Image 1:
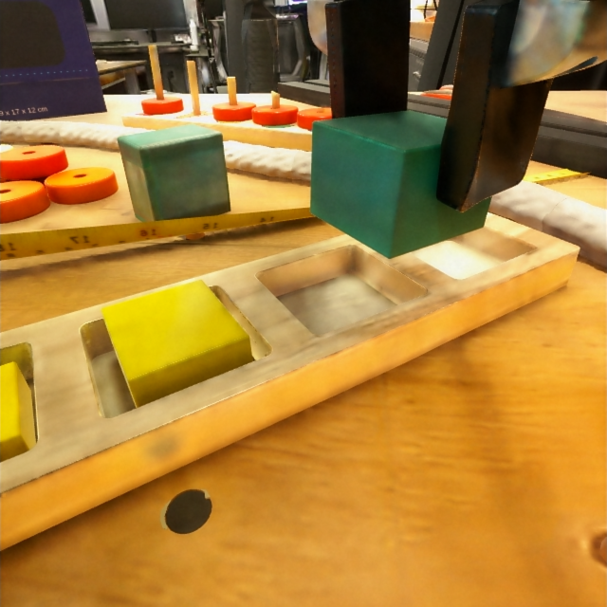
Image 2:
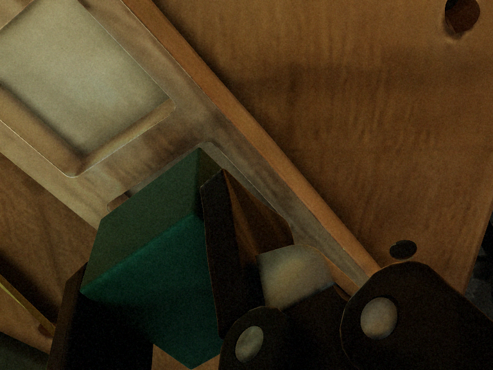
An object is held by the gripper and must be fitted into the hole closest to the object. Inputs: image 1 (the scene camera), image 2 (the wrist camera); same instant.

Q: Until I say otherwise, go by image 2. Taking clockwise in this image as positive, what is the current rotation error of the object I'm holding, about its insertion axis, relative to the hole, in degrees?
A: -3°
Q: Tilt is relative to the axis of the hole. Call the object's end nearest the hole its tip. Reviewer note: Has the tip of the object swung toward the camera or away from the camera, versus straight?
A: The tip has swung 2° away from the camera.
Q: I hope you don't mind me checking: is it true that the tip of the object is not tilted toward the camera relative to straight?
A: Yes
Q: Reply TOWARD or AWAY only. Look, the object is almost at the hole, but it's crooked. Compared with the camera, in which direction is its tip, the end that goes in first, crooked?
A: AWAY
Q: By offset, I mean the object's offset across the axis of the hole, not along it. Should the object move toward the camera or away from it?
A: away
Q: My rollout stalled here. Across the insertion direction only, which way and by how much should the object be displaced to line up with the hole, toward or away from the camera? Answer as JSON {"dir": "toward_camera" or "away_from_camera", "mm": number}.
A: {"dir": "away_from_camera", "mm": 15}
